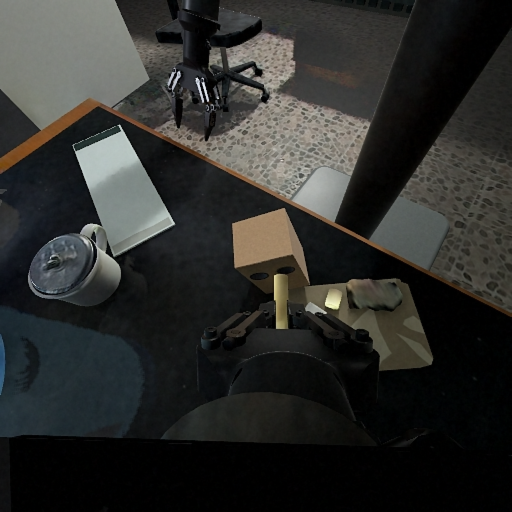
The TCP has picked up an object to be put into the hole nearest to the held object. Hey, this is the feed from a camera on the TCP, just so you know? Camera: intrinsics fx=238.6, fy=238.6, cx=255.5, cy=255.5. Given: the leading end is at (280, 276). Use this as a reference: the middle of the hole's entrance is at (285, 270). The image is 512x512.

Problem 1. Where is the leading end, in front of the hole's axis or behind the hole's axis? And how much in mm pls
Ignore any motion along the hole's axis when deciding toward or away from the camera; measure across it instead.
Unclear from this view: probably between 8.0 mm in front and 4.0 mm behind. I'd look again from closer, or from another side.

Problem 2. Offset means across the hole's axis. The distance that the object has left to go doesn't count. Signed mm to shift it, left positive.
-5.3 mm

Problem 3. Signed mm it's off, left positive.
5.3 mm

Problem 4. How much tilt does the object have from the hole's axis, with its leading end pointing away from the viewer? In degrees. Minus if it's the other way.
-2

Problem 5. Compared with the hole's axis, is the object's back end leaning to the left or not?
yes

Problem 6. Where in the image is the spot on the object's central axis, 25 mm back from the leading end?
(281, 300)

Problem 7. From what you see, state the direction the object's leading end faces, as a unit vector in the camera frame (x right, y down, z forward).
[0.03, -0.91, 0.40]

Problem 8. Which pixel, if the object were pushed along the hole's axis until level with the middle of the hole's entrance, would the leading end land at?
(280, 272)

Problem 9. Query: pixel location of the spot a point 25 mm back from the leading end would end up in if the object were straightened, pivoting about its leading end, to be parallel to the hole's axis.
(284, 300)
